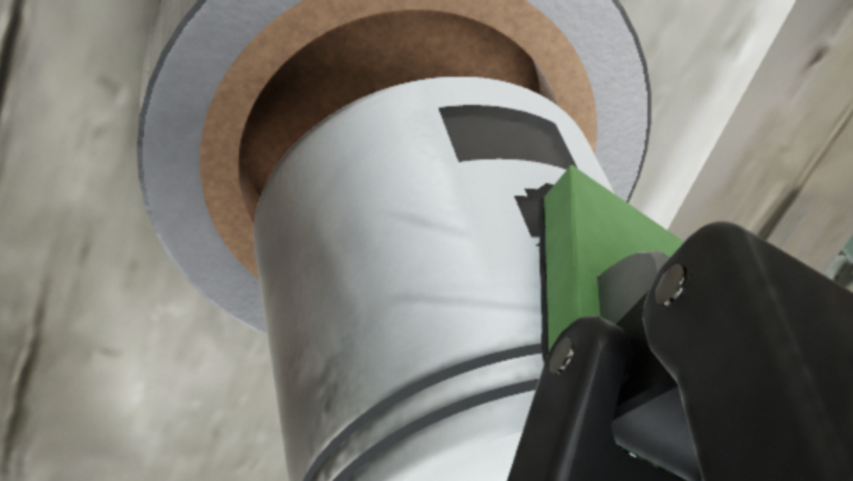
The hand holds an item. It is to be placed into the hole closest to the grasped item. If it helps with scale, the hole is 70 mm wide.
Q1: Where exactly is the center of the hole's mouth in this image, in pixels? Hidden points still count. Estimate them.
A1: (403, 164)
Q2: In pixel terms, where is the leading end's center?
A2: (428, 221)
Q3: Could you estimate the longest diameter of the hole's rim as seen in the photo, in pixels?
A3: 328 px
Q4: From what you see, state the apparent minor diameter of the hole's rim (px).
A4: 275 px
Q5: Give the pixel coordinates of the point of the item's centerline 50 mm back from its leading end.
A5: (495, 427)
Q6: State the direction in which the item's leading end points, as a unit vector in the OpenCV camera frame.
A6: [-0.20, -0.70, 0.69]
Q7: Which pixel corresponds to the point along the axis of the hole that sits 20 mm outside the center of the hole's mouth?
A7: (420, 216)
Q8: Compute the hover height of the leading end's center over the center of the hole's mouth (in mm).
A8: 22 mm
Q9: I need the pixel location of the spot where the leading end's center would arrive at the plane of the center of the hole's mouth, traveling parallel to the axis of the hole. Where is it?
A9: (409, 164)
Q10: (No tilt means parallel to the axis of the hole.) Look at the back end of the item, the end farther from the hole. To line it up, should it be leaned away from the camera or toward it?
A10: Toward it
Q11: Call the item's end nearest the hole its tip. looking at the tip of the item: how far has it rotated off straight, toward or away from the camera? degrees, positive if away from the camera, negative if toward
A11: -9°
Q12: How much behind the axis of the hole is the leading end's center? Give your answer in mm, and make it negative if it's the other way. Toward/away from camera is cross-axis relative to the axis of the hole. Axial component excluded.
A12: +1
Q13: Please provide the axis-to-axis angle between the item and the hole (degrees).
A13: 9°
